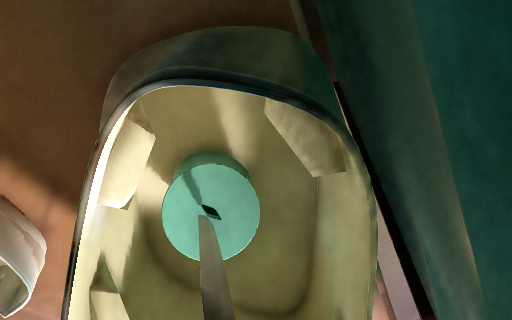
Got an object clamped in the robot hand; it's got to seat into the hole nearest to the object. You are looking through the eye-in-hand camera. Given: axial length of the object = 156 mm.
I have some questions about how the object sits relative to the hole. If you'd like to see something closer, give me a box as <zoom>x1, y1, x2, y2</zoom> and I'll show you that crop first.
<zoom>160, 170, 260, 270</zoom>
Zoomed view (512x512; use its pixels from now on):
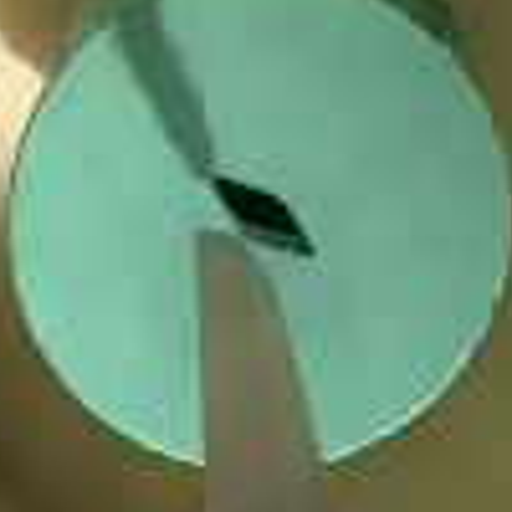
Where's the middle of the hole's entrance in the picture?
(263, 218)
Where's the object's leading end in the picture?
(232, 245)
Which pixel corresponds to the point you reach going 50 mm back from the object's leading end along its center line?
(254, 420)
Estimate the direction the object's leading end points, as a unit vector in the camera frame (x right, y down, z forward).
[-0.13, -0.13, 0.98]
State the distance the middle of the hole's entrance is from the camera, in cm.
23.1 cm
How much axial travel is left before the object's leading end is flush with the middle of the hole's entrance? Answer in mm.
Unclear when looking along the axis: probably 0 to 10 mm. A side view would help.
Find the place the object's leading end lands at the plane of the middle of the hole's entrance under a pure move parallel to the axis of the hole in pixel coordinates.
(230, 241)
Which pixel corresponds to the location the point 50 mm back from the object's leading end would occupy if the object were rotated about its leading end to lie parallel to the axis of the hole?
(261, 317)
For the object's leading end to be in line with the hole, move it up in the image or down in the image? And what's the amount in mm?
Up, 2 mm
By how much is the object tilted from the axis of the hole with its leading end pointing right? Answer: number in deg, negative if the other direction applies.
+1
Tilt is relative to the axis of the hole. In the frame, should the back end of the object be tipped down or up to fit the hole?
up
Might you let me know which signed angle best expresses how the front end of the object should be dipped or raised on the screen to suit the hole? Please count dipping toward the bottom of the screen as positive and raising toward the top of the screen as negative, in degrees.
+8°
